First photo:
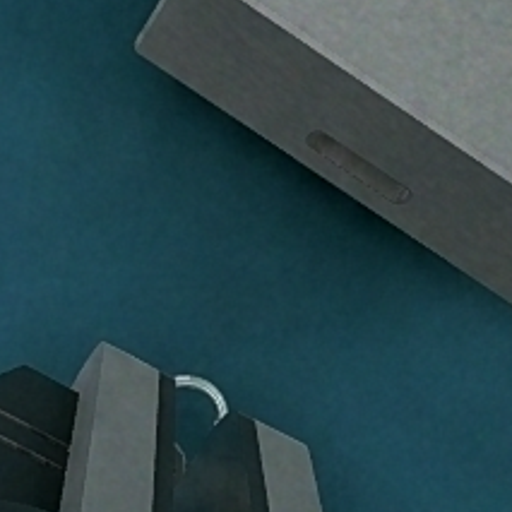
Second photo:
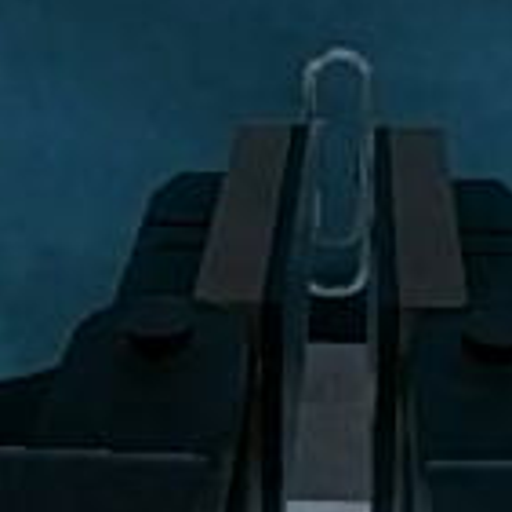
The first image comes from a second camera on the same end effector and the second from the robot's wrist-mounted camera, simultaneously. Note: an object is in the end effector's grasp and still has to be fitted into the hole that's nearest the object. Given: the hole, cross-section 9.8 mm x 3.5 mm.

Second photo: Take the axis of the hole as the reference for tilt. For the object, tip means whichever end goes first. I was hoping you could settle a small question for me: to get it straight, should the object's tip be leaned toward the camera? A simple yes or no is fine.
No
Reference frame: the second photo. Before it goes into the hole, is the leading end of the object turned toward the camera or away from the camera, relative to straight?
toward
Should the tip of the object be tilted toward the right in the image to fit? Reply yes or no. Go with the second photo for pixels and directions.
no
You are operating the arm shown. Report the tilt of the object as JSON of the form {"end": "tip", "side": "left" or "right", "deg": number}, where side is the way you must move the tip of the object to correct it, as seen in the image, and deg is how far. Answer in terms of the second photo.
{"end": "tip", "side": "left", "deg": 8}
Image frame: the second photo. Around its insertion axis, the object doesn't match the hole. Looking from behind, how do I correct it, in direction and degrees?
Counter-clockwise by 5°
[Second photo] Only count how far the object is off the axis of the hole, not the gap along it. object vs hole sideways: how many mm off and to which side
2.0 mm, right
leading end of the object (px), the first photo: (207, 381)
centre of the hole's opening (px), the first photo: (358, 168)
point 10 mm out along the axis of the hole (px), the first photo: (306, 257)
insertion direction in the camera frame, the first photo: [0.50, -0.83, 0.25]
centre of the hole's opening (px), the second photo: (289, 387)
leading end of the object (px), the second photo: (330, 295)
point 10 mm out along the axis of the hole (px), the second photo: (297, 351)
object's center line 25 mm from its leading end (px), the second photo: (344, 77)
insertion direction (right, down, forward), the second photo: [-0.11, 0.60, 0.79]
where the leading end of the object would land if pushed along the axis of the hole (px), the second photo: (307, 390)
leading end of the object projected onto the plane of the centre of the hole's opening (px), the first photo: (341, 154)
